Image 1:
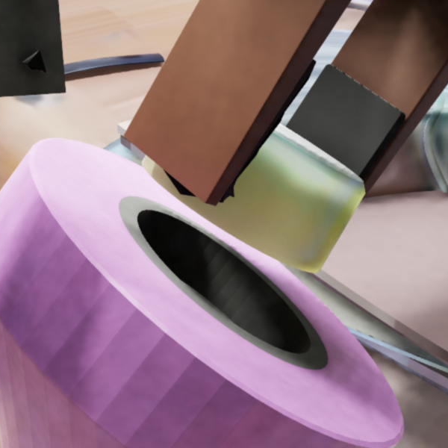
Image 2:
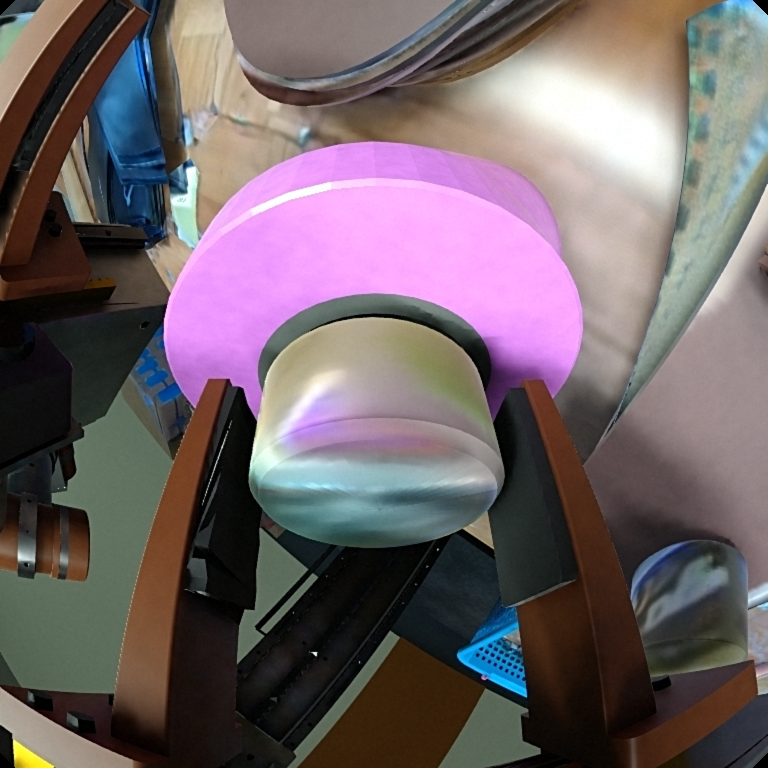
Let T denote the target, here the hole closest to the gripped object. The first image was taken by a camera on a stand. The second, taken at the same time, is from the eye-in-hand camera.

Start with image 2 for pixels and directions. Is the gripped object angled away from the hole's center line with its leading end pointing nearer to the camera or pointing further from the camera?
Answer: Further

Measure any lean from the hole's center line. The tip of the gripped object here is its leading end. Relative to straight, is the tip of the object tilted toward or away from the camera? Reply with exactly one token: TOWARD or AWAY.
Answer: AWAY

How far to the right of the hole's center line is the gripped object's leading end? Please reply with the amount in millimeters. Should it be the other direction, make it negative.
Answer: -1

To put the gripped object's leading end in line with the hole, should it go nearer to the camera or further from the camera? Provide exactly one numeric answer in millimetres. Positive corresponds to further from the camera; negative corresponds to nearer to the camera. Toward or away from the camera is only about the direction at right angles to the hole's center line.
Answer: +9

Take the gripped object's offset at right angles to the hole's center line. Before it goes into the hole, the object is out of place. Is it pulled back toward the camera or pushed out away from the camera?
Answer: Pulled back
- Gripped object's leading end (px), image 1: x=231, y=214
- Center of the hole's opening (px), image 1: x=225, y=279
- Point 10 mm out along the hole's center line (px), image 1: x=251, y=246
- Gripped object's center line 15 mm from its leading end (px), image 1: x=265, y=160
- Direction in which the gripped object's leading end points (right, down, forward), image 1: [-0.52, 0.84, 0.15]
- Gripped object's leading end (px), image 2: x=374, y=410
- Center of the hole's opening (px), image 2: x=375, y=388
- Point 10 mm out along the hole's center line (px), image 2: x=377, y=422
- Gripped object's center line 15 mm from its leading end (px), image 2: x=376, y=472
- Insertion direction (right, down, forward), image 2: [-0.05, -0.80, 0.60]
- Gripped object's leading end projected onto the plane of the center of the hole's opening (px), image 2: x=372, y=366
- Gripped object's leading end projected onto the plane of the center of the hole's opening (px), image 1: x=199, y=254

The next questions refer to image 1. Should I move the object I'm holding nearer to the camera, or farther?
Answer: I should move it nearer.

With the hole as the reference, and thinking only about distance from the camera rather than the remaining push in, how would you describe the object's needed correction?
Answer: Closer to the camera

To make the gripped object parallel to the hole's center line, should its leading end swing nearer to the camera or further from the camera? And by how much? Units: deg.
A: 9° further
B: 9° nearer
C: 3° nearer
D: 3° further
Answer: D

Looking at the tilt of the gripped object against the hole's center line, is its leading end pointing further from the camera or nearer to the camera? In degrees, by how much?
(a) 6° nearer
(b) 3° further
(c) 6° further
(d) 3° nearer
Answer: d
